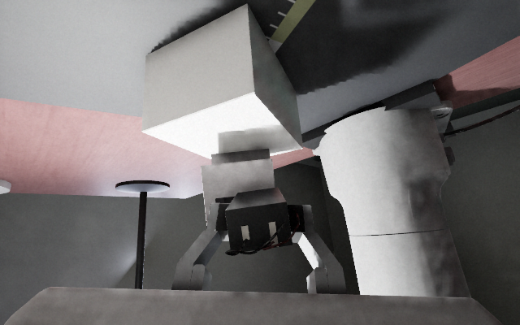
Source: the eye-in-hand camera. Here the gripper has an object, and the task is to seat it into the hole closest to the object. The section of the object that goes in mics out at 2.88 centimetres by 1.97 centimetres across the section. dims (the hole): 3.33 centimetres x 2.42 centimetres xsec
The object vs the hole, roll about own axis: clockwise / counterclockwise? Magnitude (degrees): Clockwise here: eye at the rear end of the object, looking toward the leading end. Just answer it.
counterclockwise, 2°
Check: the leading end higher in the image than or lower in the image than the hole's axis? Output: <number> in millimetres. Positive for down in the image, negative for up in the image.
-7.7
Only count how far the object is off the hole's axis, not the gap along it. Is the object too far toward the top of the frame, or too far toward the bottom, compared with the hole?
Too far toward the top
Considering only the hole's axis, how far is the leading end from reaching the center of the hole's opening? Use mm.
Unclear when looking along the axis: roughly 0 to 18 mm. A side view would help.
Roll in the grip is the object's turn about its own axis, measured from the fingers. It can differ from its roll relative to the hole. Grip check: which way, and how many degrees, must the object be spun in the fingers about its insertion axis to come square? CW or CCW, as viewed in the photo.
CW 9°
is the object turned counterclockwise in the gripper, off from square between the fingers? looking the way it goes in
yes
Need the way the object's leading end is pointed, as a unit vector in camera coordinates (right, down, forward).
[0.01, -0.02, 1.00]
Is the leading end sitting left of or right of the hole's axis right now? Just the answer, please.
right
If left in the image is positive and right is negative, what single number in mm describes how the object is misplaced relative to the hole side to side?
-14.3 mm
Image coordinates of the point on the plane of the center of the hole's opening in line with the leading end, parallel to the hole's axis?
[259, 202]
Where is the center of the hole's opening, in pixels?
[239, 212]
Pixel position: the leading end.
[259, 203]
